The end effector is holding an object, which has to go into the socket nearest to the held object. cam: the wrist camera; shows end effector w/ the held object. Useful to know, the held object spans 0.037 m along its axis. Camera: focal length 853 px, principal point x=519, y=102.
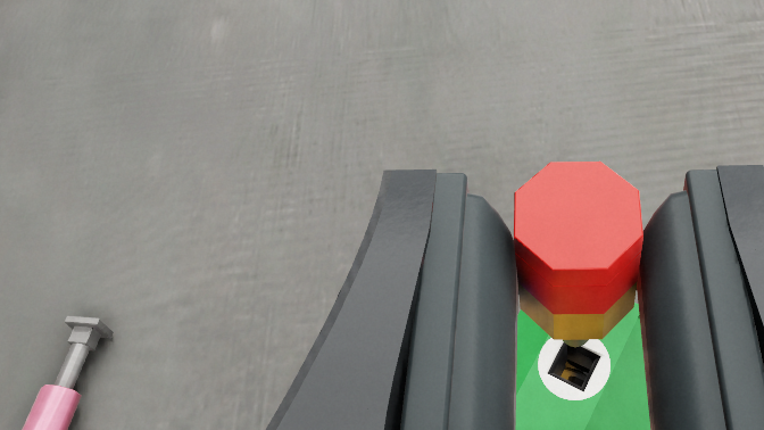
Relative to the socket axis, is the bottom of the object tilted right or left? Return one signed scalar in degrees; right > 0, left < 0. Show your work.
Bottom at x=575, y=337
30 mm back along its center line: x=576, y=240
If it were straight, that would be at x=574, y=244
The difference has a component of 2.9 px right
At about 7.61 px/mm, that's 2.9 / 7.61 = 0.4 mm
Its top leans asin(0.4 / 30) = 1° that way, so its bottom points left
Final answer: -1

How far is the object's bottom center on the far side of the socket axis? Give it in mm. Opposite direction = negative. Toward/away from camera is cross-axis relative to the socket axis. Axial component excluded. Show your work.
Bottom at x=575, y=337, socket at x=574, y=364
Gap along the axis ≈ 20.3 mm
Pushed straight in, it lands at x=575, y=383
Its miss has a component of 19.5 px closer to the camera
Scale that way ≈ 5.48 px/mm
Offset = 19.5 / 5.48 = 3.6 mm
Final answer: -3.6

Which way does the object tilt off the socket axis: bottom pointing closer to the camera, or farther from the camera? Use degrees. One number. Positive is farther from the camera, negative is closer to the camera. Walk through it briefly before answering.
Bottom at x=575, y=337
30 mm back along its center line: x=576, y=240
If it were straight, that would be at x=574, y=244
The difference has a component of 3.1 px farther from the camera
At about 6.72 px/mm, that's 3.1 / 6.72 = 0.5 mm
Its top leans asin(0.5 / 30) = 1° that way, so its bottom points closer to the camera
Final answer: -1

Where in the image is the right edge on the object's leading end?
x=589, y=337

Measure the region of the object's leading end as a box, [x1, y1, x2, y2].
[560, 323, 589, 350]

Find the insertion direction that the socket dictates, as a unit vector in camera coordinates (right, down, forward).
[0.06, 0.62, 0.78]
